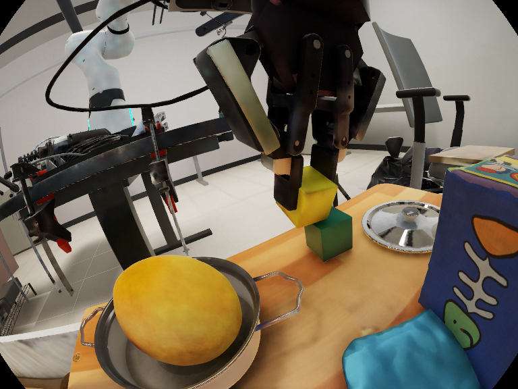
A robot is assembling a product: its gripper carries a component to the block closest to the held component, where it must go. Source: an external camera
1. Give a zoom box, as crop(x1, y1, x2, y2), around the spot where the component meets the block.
crop(220, 110, 380, 270)
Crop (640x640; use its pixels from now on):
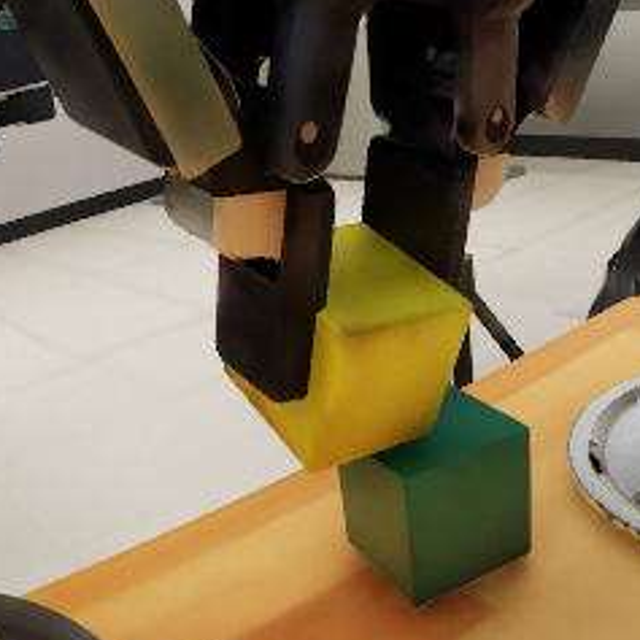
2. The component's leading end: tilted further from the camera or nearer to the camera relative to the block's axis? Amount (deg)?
Further, 15°
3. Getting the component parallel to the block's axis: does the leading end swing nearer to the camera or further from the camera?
Nearer
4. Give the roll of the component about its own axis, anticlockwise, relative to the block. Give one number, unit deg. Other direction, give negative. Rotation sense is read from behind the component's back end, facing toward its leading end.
+8
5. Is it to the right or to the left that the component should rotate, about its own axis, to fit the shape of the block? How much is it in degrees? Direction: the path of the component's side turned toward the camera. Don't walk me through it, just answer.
Left, 8°
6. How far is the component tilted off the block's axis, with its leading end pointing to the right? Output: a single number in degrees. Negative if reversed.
-19
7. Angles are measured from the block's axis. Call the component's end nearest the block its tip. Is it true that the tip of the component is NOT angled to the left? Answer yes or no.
no
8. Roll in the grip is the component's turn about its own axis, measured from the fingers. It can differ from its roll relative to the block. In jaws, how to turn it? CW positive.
-3°
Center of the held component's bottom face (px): (326, 402)
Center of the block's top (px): (428, 424)
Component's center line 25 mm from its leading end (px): (353, 291)
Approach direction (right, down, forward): [0.21, 0.93, 0.31]
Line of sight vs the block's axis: 63°
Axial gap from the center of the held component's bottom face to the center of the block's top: 9 mm
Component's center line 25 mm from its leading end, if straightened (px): (307, 276)
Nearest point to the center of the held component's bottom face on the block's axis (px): (424, 382)
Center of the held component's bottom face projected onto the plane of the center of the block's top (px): (331, 443)
